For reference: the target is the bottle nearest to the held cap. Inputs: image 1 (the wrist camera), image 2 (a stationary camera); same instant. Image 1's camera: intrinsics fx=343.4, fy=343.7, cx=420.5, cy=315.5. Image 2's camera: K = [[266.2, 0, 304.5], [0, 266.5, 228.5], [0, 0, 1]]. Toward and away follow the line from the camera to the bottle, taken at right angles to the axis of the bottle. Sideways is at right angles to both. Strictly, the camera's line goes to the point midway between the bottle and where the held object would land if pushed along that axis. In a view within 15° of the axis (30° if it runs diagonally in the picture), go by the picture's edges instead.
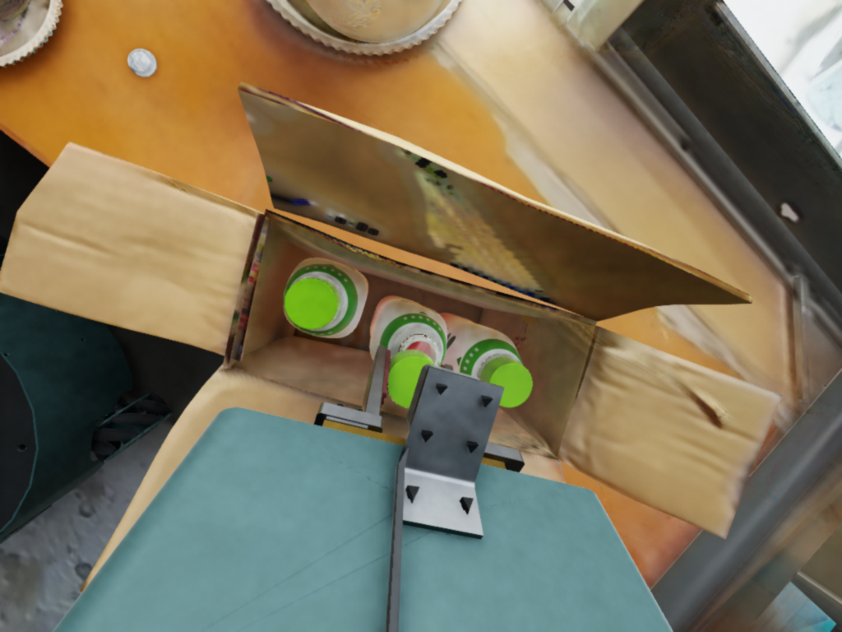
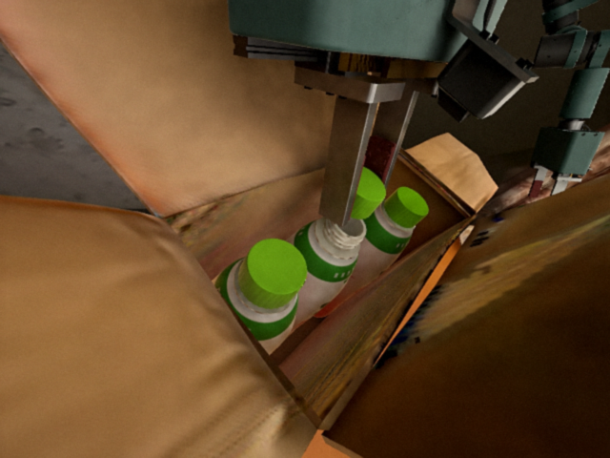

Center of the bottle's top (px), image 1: x=420, y=357
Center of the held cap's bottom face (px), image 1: x=410, y=374
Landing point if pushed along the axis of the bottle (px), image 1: x=408, y=370
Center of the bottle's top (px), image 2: x=349, y=223
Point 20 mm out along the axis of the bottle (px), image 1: x=424, y=364

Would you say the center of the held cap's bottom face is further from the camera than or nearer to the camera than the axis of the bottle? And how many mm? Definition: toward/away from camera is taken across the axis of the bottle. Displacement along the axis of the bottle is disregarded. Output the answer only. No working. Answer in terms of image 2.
Further, 6.3 mm

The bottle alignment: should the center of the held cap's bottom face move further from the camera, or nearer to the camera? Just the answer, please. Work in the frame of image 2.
Nearer
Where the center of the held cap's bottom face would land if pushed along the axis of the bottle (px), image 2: x=342, y=209
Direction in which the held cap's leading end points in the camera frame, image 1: [-0.14, -0.10, 0.99]
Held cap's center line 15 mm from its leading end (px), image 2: x=363, y=182
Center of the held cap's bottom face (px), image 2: x=350, y=199
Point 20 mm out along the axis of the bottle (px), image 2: x=367, y=202
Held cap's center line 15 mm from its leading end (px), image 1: x=413, y=382
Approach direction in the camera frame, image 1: [-0.14, -0.10, 0.99]
